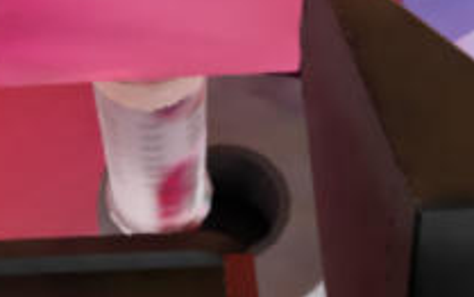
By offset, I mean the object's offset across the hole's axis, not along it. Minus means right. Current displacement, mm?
15 mm
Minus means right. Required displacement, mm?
-15 mm
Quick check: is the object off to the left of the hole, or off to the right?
It's off to the left.
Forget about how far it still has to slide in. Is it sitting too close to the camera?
No
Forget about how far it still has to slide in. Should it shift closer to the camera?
Yes
